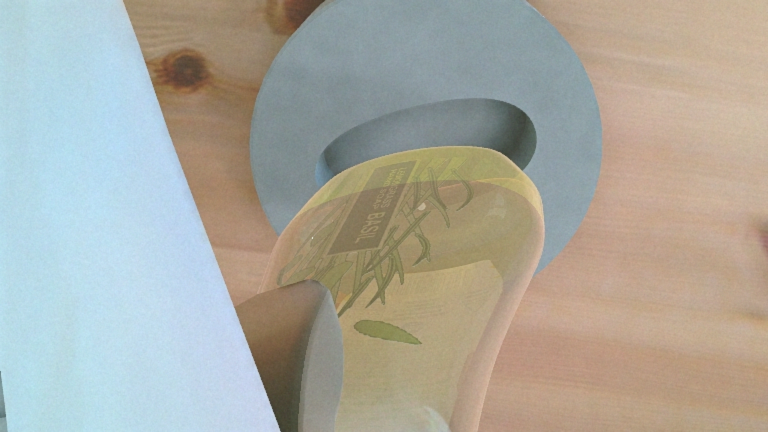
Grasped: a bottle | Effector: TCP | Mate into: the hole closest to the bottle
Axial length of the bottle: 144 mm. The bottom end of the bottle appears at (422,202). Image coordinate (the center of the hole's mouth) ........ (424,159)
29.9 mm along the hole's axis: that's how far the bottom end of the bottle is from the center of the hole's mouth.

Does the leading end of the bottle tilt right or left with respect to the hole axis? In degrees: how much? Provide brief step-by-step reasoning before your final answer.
Leading end at (422,202)
50 mm back along its center line: (389,282)
If it were straight, that would be at (423,275)
The difference has a component of 35.2 px left
At about 3.94 px/mm, that's 35.2 / 3.94 = 8.9 mm
Its tail end leans asin(8.9 / 50) = 10° that way, so its leading end points right
Final answer: Right, 10°
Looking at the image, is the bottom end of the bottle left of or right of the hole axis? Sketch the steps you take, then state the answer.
Leading end at (422,202), hole at (424,159)
Gap along the axis ≈ 29.9 mm
Pushed straight in, it lands at (421,171)
Its miss has a component of 2.9 px left
Scale that way ≈ 2.89 px/mm
Offset = 2.9 / 2.89 = 1.0 mm
Final answer: Left
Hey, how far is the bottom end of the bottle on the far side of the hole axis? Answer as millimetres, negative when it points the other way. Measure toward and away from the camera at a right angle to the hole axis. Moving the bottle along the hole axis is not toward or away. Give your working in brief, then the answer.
Leading end at (422,202), hole at (424,159)
Gap along the axis ≈ 29.9 mm
Pushed straight in, it lands at (421,171)
Its miss has a component of 12.1 px away from the camera
Scale that way ≈ 2.73 px/mm
Offset = 12.1 / 2.73 = 4.4 mm
Final answer: 4.4
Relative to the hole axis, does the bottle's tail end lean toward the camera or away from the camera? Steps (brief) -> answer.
Leading end at (422,202)
50 mm back along its center line: (389,282)
If it were straight, that would be at (423,275)
The difference has a component of 7.7 px away from the camera
At about 3.52 px/mm, that's 7.7 / 3.52 = 2.2 mm
Its tail end leans asin(2.2 / 50) = 3° that way, so its leading end points toward the camera
Final answer: Away
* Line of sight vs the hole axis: 18°
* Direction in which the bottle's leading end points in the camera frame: [0.21, -0.42, 0.88]
